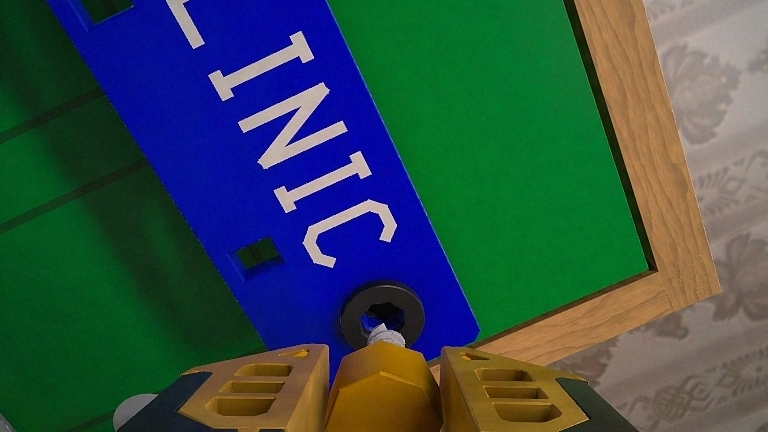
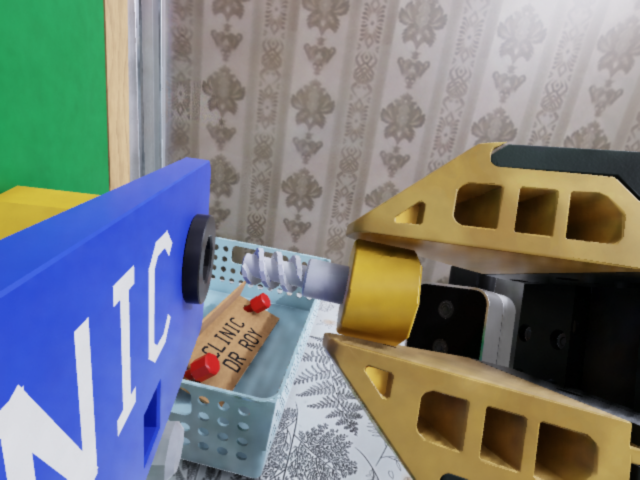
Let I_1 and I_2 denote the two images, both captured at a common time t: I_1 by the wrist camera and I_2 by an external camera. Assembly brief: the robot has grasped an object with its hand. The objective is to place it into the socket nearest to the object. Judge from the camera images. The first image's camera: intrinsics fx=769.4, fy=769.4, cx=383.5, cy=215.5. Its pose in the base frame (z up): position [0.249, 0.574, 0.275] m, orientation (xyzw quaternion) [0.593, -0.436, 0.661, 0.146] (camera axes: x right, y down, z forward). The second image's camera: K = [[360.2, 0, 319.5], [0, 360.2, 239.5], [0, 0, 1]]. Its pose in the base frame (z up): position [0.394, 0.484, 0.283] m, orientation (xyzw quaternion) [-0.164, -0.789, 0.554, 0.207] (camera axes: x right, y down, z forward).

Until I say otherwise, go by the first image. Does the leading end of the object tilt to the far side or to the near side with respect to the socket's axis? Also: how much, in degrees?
far side, 11°
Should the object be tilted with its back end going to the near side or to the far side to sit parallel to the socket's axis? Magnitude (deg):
far side, 11°
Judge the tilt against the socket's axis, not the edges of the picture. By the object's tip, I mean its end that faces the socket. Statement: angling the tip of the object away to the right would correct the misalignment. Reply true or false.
false
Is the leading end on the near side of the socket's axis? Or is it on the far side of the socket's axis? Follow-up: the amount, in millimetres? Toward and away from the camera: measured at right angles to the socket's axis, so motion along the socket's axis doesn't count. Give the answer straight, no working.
near side, 1 mm
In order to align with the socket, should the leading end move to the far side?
yes
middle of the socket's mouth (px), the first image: (383, 322)
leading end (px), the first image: (386, 339)
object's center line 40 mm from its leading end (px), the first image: (383, 415)
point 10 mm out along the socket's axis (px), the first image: (387, 342)
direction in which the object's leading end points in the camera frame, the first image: [0.02, -0.26, 0.96]
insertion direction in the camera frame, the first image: [-0.10, -0.42, 0.90]
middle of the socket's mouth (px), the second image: (207, 259)
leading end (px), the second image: (244, 263)
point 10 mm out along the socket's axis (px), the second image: (245, 262)
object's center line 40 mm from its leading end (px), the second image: (389, 294)
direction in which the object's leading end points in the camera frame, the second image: [-0.98, -0.21, 0.04]
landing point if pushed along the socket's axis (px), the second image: (207, 260)
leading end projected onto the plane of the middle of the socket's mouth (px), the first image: (382, 320)
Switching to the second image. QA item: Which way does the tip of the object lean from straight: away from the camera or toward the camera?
The tip leans 10° away from the camera.
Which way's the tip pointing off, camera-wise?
Away from the camera.
